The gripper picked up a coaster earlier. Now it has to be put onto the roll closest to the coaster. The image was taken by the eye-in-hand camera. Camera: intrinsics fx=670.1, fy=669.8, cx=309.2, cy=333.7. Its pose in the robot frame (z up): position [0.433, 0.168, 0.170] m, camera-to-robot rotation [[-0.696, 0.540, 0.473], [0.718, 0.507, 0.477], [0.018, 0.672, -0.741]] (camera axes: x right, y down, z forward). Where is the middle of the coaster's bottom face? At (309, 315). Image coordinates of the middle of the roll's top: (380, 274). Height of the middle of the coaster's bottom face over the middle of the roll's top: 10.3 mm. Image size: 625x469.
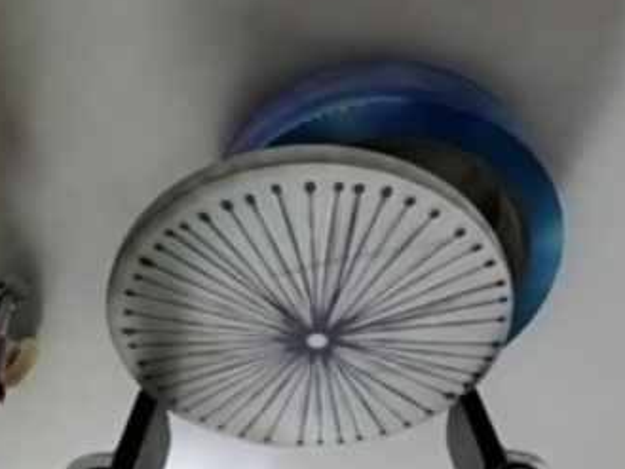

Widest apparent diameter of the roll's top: 366 px
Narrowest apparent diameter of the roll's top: 291 px
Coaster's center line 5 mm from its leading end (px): (310, 329)
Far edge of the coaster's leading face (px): (326, 429)
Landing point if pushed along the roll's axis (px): (309, 291)

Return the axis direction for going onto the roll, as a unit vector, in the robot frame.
[0.00, 0.00, -1.00]

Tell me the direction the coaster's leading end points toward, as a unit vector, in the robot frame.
[-0.05, -0.05, -1.00]

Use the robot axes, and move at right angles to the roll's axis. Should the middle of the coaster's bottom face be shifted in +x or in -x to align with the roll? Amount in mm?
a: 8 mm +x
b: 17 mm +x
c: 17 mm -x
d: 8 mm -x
c

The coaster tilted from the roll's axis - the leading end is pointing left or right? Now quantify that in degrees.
0°

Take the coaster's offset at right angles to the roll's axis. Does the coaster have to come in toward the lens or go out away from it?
in

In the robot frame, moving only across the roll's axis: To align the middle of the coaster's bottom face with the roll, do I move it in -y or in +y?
+y

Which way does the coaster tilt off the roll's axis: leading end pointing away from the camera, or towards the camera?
Towards

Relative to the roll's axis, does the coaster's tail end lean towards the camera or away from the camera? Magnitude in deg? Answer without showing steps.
4° away

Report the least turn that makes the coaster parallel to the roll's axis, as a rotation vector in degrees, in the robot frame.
[3, -3, 0]

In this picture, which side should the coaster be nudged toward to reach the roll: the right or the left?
It should be nudged toward the right.

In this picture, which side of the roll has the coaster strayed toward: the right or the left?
It has strayed toward the left.

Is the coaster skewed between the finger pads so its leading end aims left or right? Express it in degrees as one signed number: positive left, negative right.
0
